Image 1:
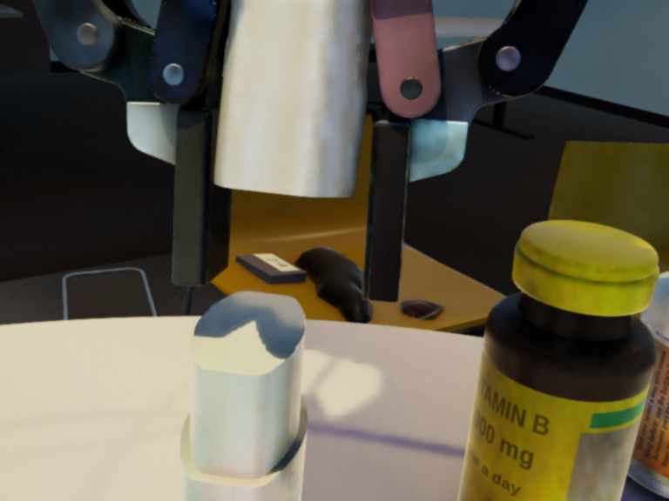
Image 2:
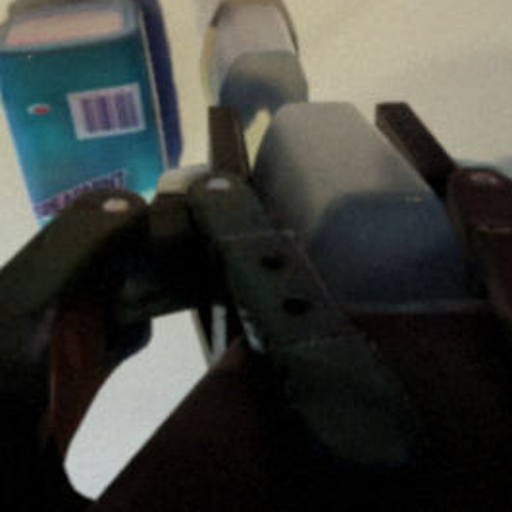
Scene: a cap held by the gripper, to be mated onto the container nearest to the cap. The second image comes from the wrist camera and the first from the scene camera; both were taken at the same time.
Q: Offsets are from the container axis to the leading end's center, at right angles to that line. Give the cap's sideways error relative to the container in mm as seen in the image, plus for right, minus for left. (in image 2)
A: +6 mm

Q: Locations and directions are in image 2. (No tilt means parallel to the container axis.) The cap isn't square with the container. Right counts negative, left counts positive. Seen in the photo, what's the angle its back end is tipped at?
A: -4.7°

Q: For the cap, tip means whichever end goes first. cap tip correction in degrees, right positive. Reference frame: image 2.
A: 4.7

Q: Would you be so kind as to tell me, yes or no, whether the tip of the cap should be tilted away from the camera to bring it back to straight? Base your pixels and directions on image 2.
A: No

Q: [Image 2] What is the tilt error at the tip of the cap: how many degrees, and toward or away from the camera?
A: 14.9° away from the camera
